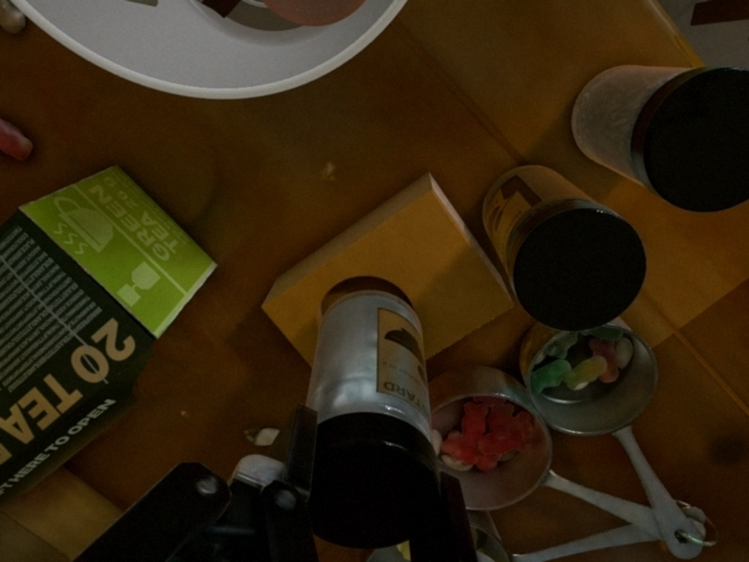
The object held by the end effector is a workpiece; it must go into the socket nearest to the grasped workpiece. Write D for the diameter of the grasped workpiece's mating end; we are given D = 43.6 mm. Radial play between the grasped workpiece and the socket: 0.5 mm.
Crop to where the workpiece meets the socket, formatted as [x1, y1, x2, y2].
[200, 212, 550, 562]
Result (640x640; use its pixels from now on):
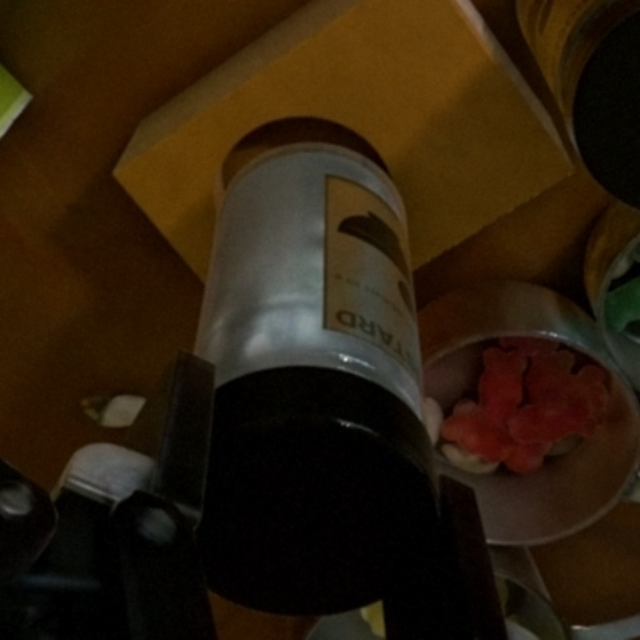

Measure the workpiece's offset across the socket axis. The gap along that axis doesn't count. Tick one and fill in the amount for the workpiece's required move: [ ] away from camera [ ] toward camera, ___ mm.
Away from camera, 2 mm

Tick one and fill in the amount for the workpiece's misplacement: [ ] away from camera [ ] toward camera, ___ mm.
Toward camera, 2 mm

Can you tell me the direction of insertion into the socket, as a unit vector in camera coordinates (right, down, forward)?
[0.04, -0.35, 0.93]

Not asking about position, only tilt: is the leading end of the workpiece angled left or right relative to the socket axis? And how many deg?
2 degrees left

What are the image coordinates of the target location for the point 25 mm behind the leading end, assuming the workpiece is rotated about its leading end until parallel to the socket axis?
(306, 272)

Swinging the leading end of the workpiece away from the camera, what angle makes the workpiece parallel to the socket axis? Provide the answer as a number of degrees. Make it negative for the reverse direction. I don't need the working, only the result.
7

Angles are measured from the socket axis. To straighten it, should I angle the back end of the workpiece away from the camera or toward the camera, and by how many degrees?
Toward the camera, 7 degrees

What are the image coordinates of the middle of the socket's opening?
(304, 201)

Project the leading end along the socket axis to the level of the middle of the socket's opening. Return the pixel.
(314, 193)

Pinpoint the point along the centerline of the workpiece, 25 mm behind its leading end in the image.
(309, 284)

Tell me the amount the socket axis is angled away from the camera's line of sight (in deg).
25

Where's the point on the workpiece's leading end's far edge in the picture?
(302, 295)
